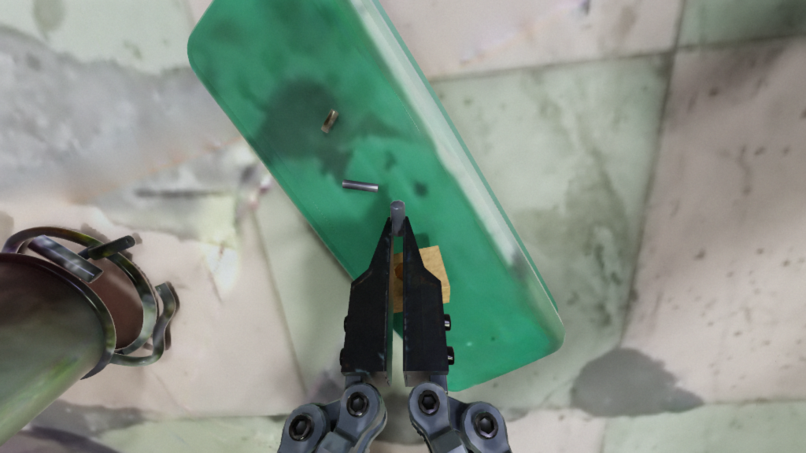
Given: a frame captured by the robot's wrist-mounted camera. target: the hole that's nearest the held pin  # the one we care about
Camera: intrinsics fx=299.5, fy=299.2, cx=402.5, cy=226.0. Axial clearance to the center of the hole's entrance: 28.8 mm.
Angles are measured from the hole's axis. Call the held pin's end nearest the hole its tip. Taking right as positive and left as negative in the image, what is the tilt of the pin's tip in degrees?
-5.2°

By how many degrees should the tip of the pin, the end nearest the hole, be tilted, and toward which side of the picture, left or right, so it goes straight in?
5.2° to the right

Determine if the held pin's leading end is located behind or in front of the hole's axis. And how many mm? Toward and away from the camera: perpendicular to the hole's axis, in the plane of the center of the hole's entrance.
2.7 mm behind

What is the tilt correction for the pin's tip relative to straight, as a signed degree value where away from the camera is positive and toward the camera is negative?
+5.4°

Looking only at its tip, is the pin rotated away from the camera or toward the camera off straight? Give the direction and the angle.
Toward the camera, 5.4°

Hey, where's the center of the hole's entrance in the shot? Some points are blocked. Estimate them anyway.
(405, 271)

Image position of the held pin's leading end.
(398, 232)

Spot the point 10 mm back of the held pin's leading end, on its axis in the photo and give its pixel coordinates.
(397, 215)

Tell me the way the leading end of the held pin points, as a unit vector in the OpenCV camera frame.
[0.02, 0.68, 0.73]

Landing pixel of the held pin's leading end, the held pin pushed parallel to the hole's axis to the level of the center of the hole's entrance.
(405, 266)
